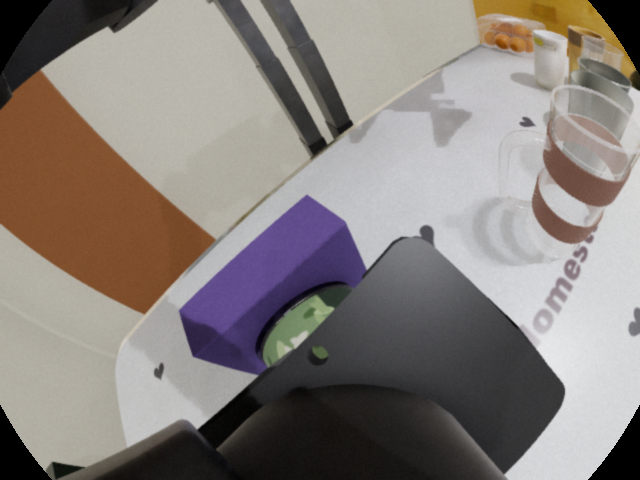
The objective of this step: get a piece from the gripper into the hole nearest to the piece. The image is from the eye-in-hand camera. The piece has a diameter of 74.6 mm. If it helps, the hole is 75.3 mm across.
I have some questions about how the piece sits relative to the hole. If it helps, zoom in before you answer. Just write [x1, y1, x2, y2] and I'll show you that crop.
[200, 220, 390, 410]
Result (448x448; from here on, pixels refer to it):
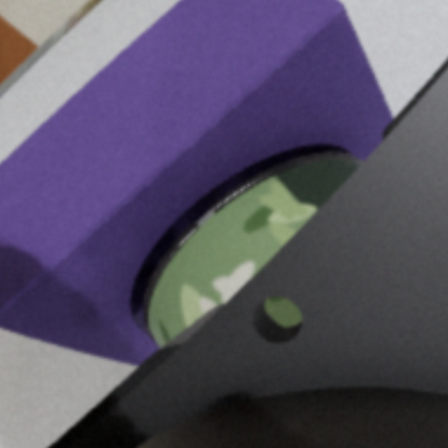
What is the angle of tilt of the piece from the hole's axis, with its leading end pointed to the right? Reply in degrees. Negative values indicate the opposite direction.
0
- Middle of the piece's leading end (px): (268, 262)
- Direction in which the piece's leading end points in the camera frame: [-0.56, -0.46, 0.69]
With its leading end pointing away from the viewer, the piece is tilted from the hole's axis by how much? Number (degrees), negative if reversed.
3
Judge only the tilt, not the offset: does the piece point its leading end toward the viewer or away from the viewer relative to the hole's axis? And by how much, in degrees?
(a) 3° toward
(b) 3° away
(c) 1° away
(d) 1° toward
b
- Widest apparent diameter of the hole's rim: 275 px
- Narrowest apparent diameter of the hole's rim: 128 px
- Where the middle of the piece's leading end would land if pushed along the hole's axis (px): (259, 251)
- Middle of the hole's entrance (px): (256, 253)
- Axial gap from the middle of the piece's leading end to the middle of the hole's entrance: 4 mm
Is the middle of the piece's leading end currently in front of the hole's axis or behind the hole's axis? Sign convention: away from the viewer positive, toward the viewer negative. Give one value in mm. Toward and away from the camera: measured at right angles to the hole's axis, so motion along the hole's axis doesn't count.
0
